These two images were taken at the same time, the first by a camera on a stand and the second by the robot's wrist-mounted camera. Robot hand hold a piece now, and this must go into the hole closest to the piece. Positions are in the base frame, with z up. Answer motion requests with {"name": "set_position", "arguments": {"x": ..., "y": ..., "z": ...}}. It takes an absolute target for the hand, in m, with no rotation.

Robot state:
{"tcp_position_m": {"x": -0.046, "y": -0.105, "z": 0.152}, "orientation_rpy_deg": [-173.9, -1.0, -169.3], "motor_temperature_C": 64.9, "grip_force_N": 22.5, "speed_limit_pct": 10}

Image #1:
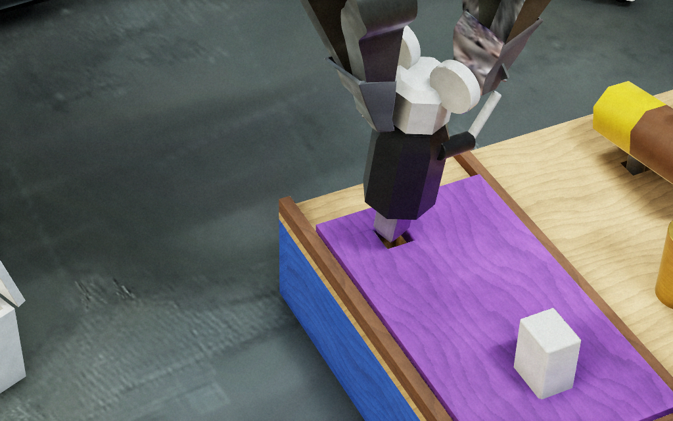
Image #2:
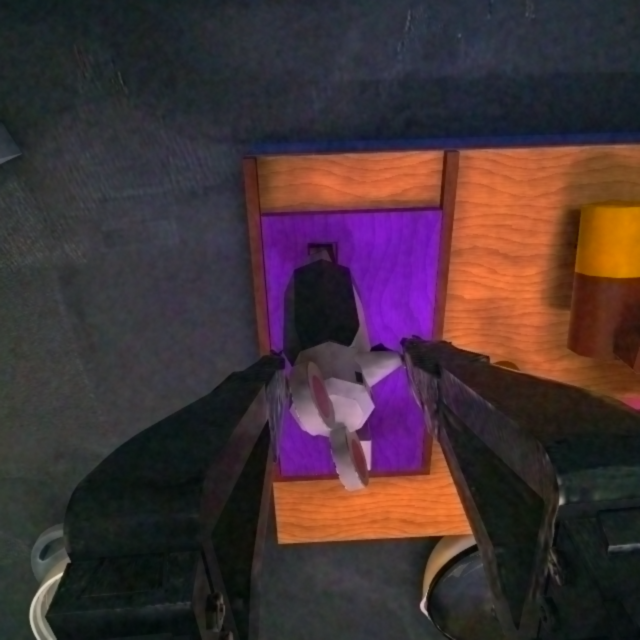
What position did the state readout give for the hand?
{"x": -0.046, "y": -0.105, "z": 0.152}
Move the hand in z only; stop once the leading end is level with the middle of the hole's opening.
{"name": "set_position", "arguments": {"x": -0.046, "y": -0.105, "z": 0.150}}
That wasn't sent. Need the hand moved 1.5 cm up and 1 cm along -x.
{"name": "set_position", "arguments": {"x": -0.056, "y": -0.105, "z": 0.167}}
